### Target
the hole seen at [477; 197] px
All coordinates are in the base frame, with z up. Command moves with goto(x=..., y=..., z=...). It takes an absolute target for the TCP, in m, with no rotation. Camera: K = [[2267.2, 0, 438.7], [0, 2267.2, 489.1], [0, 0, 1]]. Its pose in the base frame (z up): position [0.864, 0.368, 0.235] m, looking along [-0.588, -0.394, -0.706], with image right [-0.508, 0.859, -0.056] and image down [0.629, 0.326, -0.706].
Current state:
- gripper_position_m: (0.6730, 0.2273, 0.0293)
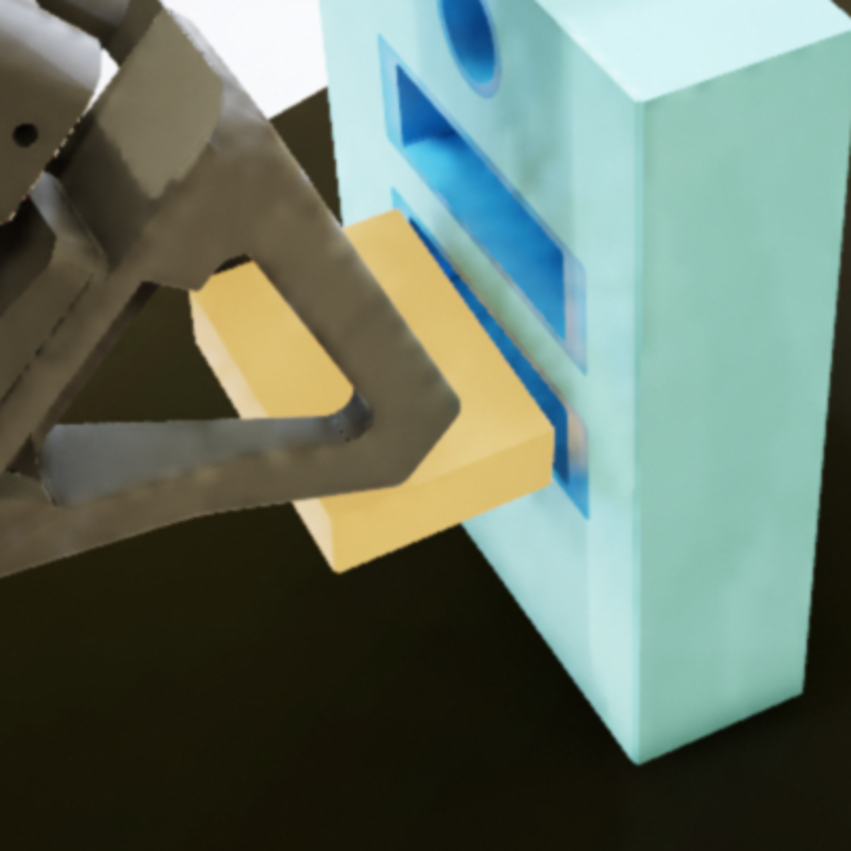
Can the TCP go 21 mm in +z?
goto(x=0.6730, y=0.2273, z=0.0503)
